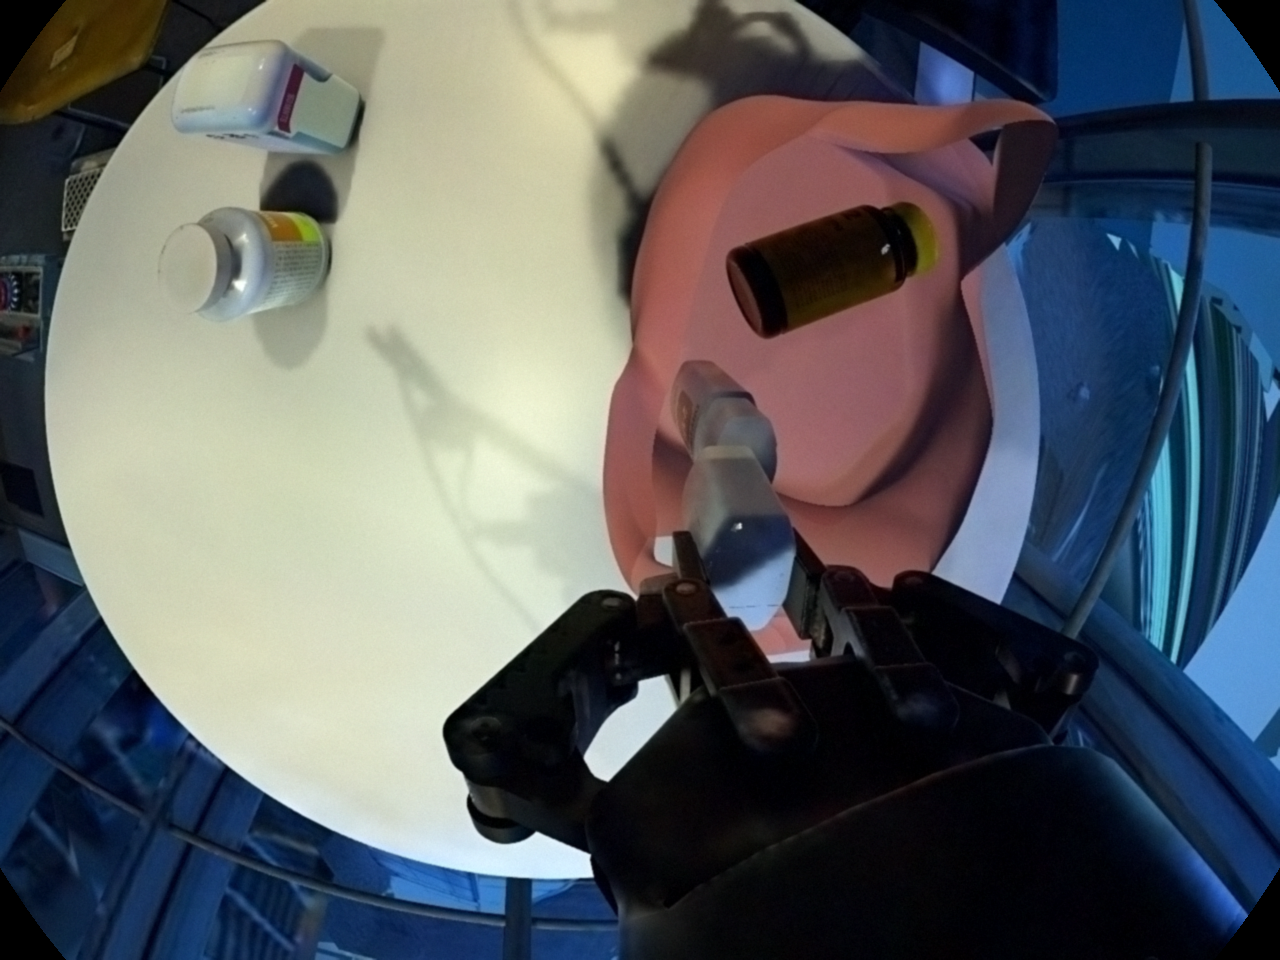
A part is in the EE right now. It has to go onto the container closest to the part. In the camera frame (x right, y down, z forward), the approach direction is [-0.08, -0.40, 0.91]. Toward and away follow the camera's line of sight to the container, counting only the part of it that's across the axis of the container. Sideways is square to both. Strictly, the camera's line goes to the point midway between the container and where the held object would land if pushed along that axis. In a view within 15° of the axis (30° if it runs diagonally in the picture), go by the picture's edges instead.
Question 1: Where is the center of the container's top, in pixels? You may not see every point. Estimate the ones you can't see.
(745, 467)

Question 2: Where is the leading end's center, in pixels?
(721, 501)

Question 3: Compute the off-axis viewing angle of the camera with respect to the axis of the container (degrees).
28 degrees

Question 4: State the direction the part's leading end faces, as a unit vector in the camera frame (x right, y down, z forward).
[-0.04, -0.49, 0.87]

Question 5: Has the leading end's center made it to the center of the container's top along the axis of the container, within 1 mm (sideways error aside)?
no

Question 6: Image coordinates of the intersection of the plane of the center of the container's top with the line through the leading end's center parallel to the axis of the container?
(716, 491)

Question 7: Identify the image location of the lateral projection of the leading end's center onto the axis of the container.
(751, 476)

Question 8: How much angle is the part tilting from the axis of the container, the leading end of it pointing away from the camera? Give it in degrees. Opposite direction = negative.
-3

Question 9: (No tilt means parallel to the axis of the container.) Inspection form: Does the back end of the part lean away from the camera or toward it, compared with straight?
The back end leans 3° away from the camera.

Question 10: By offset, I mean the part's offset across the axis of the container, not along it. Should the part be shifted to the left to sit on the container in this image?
No

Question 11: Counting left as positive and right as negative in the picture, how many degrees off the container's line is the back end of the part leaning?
5°

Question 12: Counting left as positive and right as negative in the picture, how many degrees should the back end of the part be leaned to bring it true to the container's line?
-5°

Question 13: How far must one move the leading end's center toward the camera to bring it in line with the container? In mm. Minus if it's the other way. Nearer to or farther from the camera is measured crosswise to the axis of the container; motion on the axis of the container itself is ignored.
3

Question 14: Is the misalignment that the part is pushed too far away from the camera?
Yes

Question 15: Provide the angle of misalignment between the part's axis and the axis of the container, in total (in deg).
6 degrees
